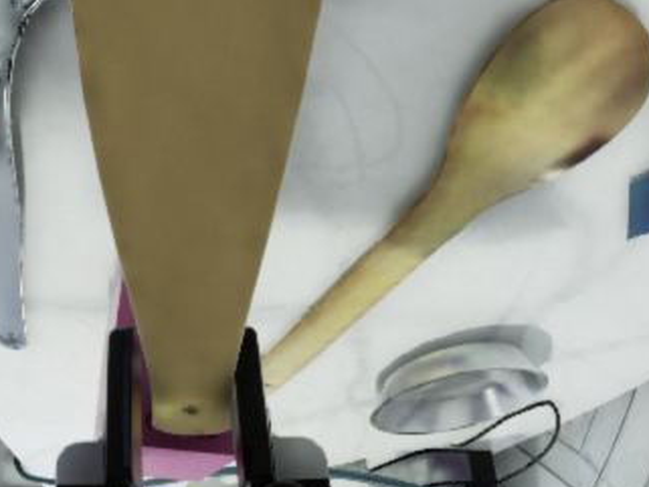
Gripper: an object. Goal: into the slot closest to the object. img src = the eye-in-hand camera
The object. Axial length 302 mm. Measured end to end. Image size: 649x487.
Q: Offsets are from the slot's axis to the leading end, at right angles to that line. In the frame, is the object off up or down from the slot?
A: down
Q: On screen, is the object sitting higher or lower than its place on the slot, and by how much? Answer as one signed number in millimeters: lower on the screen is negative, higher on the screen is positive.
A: -3.9 mm
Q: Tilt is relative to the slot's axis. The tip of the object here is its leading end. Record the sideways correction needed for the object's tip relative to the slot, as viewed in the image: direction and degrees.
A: Left, 18°
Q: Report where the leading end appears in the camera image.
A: [192, 426]
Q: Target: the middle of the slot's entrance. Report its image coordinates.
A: [184, 424]
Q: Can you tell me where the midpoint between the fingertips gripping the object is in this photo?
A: [191, 345]
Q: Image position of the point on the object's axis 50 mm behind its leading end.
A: [191, 361]
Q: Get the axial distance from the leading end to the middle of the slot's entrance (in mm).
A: 9.9 mm
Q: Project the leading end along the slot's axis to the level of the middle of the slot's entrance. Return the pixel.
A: [183, 434]
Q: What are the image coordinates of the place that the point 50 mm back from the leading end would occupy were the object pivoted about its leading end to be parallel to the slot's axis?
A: [257, 361]
